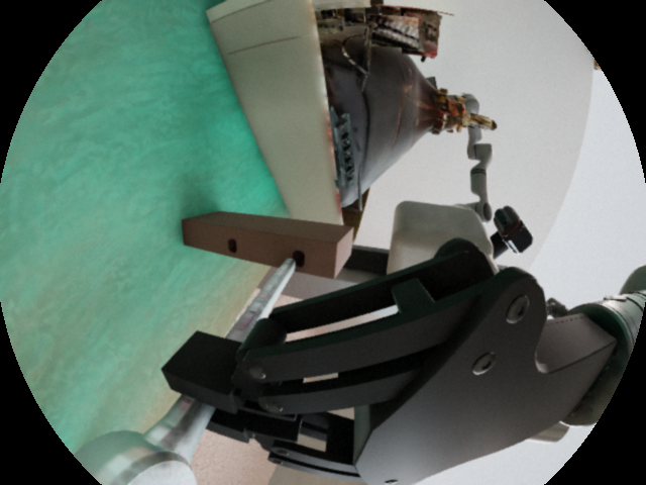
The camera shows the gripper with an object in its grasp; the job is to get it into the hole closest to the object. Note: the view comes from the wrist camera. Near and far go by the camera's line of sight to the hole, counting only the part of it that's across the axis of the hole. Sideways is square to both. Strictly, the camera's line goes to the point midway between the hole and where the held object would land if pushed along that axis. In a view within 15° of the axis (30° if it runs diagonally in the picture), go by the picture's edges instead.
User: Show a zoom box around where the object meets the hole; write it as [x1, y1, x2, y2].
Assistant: [230, 200, 340, 310]
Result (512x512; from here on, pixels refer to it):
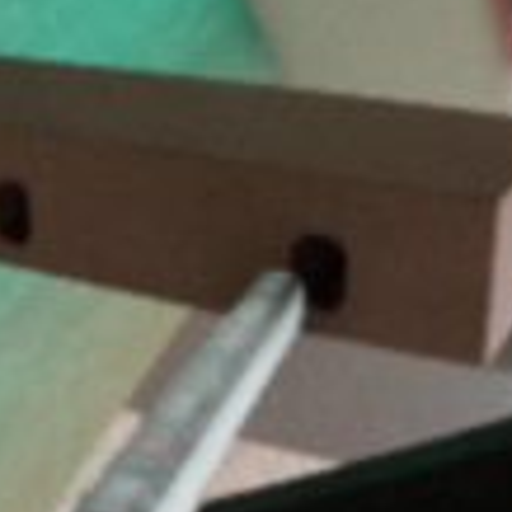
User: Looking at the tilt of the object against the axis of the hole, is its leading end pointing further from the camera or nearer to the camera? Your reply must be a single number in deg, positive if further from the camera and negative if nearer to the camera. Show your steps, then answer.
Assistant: Leading end at (281, 299)
50 mm back along its center line: (173, 457)
If it were straight, that would be at (82, 451)
The difference has a component of 60.4 px nearer to the camera
At about 6.52 px/mm, that's 60.4 / 6.52 = 9.3 mm
Its back end leans asin(9.3 / 50) = 11° that way, so its leading end points further from the camera
Answer: 11
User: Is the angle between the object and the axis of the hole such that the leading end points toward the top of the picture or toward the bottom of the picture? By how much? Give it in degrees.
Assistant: 7° up
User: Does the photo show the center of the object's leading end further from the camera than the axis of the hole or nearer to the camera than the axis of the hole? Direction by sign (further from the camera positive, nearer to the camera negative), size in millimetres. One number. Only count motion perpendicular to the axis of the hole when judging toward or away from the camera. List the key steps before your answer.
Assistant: Leading end at (281, 299), hole at (317, 272)
Gap along the axis ≈ 3.8 mm
Pushed straight in, it lands at (292, 290)
Its miss has a component of 31.3 px further from the camera
Scale that way ≈ 5.7 px/mm
Offset = 31.3 / 5.7 = 5.5 mm
Answer: 5.5
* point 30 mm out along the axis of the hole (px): (219, 348)
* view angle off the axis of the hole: 31°
